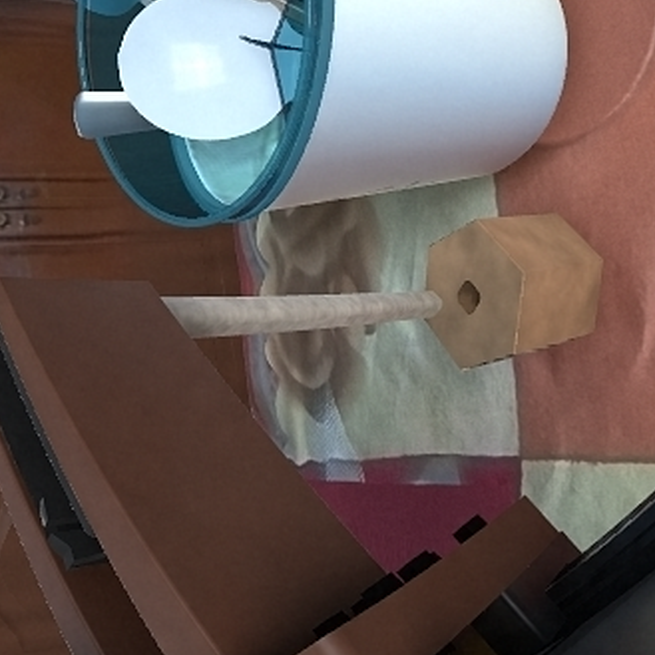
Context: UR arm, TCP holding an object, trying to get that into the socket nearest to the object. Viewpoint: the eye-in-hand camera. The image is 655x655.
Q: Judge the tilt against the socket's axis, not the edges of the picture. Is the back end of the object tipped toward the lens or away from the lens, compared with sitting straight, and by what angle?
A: Toward the lens, 21.1°

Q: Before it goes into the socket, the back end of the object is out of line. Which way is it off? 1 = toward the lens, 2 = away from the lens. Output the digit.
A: 1

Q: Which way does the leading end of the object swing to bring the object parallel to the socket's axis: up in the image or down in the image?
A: up

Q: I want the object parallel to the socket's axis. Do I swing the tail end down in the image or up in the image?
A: down

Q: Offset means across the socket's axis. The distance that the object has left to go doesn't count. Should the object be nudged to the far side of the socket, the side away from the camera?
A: Yes

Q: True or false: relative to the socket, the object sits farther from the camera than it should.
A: False
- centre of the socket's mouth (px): (468,297)
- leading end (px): (432,303)
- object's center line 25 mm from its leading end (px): (387,307)

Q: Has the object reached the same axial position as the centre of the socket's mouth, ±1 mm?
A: no
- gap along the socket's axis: 21.4 mm
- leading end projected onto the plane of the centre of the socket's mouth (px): (482,295)
